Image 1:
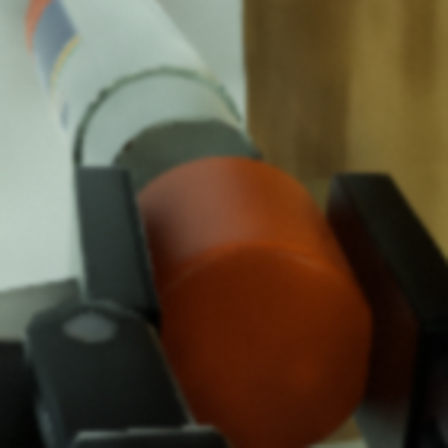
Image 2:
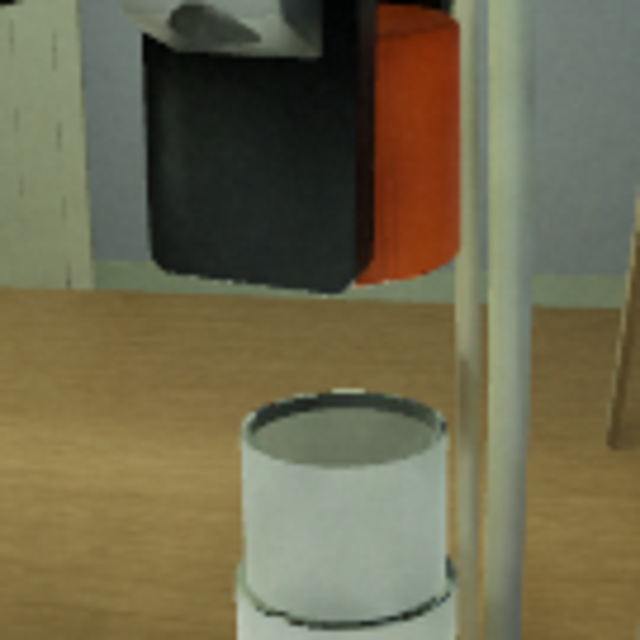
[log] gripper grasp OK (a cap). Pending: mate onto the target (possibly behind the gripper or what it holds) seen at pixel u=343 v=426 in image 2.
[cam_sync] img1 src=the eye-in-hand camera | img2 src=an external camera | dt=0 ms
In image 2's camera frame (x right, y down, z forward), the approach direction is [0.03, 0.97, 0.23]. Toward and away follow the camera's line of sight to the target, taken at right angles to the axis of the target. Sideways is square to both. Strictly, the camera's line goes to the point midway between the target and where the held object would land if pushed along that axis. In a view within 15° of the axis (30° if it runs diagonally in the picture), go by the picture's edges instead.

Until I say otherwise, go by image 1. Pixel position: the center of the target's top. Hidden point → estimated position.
(186, 197)

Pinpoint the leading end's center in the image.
(220, 258)

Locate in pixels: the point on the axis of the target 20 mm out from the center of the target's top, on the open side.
(219, 255)

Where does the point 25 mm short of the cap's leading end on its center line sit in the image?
(252, 359)

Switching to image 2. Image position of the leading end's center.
(337, 245)

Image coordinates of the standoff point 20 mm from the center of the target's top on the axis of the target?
(340, 258)

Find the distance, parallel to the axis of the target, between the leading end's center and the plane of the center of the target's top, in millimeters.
21.5 mm

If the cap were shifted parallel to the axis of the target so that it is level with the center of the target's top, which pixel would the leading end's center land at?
(340, 427)

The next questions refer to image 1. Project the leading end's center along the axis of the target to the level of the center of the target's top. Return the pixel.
(184, 195)

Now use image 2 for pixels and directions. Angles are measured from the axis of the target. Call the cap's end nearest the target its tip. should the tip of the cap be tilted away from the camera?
no

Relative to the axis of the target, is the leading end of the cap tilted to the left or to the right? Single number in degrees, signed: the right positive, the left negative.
0
